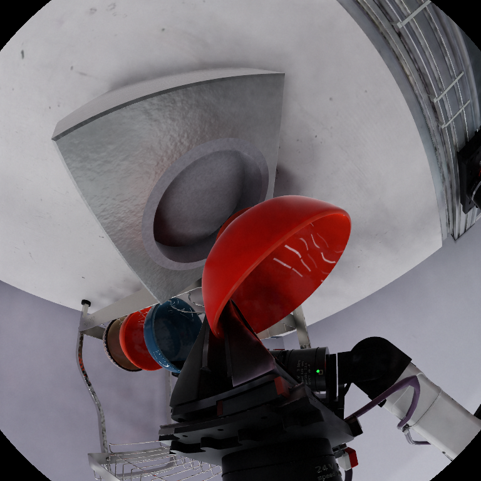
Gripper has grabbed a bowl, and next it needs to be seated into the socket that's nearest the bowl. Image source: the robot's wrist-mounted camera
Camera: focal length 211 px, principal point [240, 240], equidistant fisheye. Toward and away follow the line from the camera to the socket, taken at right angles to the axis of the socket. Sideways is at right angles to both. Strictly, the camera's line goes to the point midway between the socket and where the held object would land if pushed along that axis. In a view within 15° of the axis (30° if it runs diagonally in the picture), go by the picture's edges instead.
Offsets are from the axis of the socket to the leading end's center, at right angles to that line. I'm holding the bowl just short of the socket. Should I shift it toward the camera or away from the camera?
I should shift it toward the camera.
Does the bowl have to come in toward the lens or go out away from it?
in
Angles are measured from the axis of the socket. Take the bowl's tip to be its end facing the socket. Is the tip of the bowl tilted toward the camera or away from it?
away
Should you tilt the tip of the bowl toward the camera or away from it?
toward
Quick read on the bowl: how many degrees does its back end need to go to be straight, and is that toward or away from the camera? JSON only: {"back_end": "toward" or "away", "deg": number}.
{"back_end": "away", "deg": 8}
